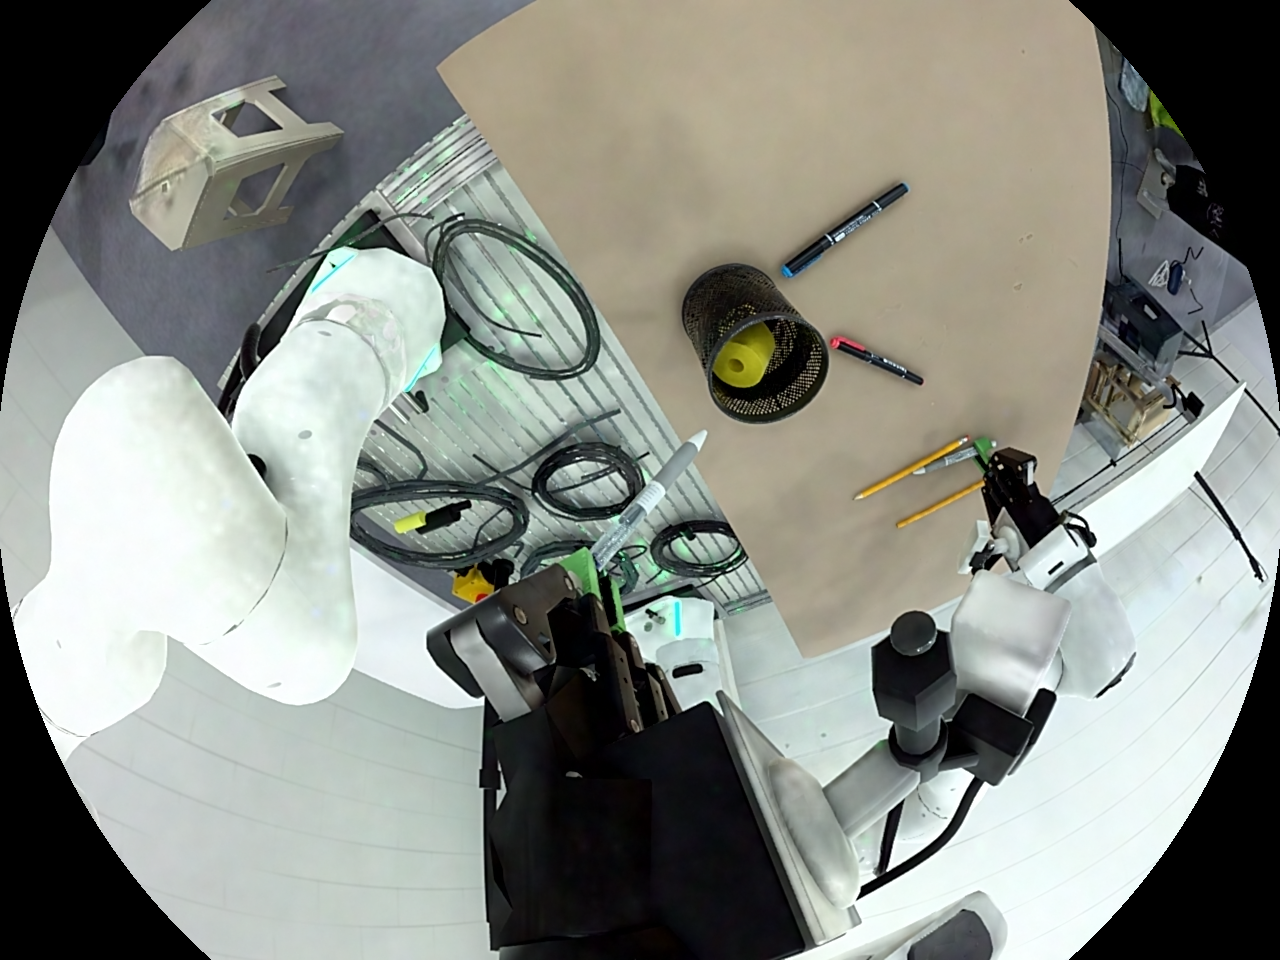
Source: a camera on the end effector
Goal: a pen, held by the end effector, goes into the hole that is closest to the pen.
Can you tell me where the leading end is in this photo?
(704, 431)
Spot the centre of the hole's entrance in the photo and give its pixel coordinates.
(735, 365)
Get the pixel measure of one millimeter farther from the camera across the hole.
1.0
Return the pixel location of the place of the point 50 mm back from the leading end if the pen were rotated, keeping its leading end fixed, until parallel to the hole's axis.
(669, 495)
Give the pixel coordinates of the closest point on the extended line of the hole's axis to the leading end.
(699, 432)
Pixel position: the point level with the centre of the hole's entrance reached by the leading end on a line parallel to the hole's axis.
(740, 364)
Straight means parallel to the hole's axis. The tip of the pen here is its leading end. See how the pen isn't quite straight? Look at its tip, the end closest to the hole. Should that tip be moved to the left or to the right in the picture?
Left
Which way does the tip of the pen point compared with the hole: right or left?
Right
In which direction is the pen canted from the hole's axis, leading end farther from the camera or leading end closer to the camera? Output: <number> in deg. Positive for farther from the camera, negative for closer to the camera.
0
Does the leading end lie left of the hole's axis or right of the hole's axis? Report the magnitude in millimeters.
Right, 3.0 mm
